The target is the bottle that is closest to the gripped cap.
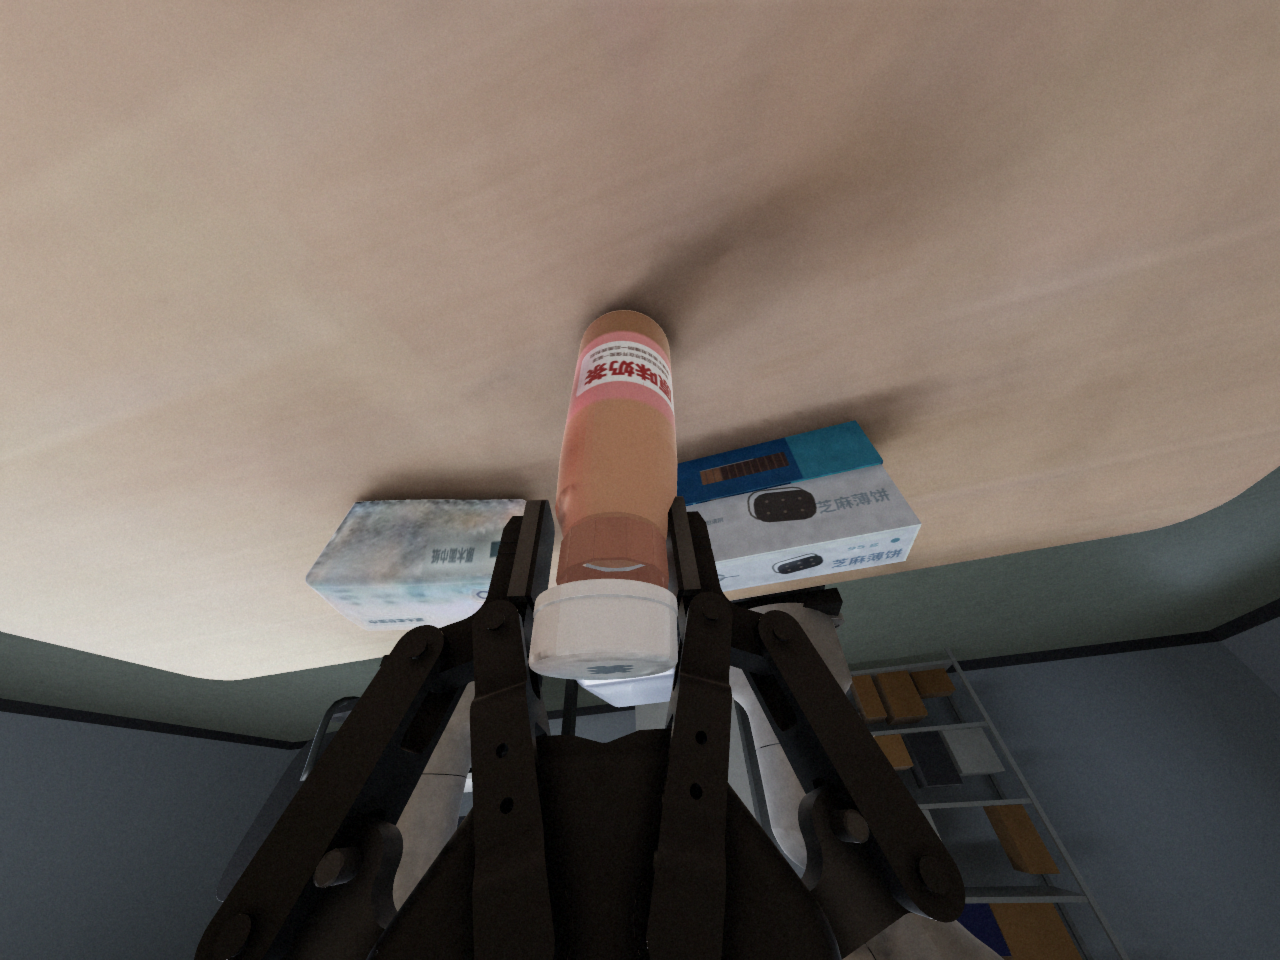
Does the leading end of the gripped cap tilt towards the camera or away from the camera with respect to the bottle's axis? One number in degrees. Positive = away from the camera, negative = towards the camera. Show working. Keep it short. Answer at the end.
If it were straight, the gripped cap would be seen about 65° from end-on
It's seen about 73° from end-on
Its tail end leans 73 - 65 = 8° away from the camera, so its leading end points towards the camera
=> -8
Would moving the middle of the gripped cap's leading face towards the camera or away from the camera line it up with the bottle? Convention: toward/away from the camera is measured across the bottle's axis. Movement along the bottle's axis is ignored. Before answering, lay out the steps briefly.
Leading end at x=607, y=604, bottle at x=613, y=587
Gap along the axis ≈ 6.6 mm
Pushed straight on, it lands at x=607, y=583
Its miss has a component of 4.0 px towards the camera
Scale that way ≈ 1.55 px/mm
Offset = 4.0 / 1.55 = 2.6 mm
=> Away
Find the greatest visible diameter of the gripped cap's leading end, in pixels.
142
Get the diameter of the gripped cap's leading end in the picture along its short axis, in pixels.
45
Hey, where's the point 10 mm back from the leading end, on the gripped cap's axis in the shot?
x=606, y=640
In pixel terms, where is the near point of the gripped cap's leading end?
x=607, y=578
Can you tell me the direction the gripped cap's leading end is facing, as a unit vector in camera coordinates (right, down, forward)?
[-0.03, -0.81, 0.58]
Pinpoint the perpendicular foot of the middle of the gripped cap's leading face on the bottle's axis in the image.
x=613, y=607
